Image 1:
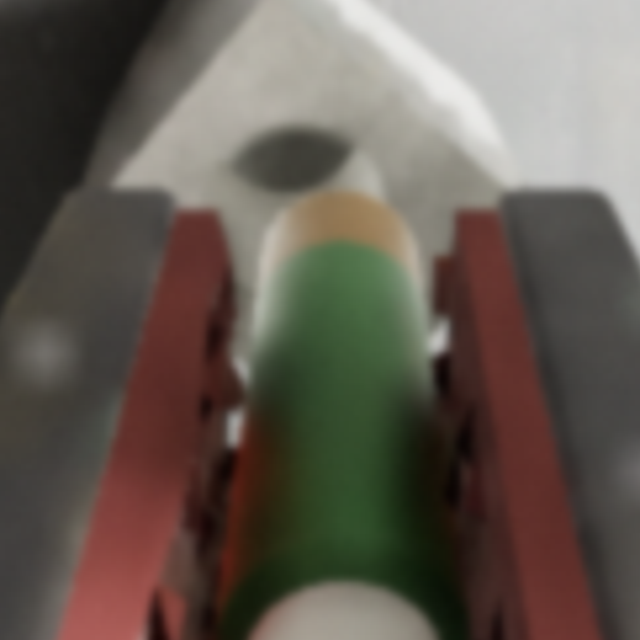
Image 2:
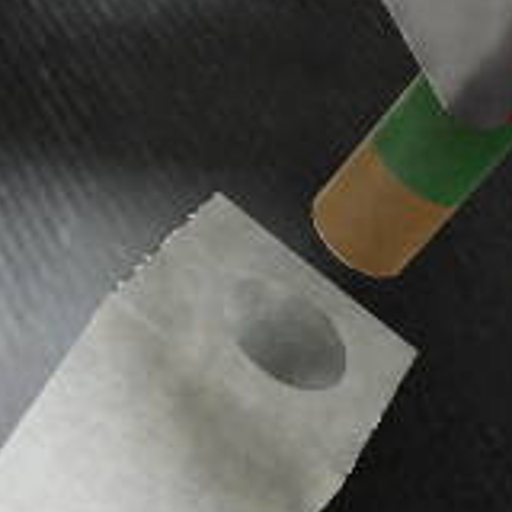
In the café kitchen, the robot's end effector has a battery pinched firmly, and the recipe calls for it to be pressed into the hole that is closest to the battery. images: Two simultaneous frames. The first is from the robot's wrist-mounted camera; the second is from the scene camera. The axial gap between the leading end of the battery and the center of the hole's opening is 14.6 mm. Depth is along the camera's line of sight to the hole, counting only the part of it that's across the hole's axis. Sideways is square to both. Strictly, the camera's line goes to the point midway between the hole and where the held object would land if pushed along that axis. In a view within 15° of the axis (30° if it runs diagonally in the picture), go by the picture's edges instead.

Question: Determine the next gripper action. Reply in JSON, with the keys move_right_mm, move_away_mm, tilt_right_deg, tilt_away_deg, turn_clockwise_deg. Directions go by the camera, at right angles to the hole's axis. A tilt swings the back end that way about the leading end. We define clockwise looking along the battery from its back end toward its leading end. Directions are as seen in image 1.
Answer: {"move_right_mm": -2.8, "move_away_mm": 1.8, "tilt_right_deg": 3, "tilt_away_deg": 0, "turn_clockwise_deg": 0}
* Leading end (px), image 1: (339, 254)
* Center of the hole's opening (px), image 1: (294, 213)
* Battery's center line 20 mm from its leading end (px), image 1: (340, 387)
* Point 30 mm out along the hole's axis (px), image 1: (309, 386)
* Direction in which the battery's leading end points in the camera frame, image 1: [0.01, -0.34, 0.94]
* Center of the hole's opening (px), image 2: (286, 333)
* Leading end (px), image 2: (347, 245)
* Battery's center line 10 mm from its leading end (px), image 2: (411, 172)
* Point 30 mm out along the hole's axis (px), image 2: (455, 120)
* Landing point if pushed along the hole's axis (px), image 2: (269, 345)
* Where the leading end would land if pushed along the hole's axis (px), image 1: (328, 186)
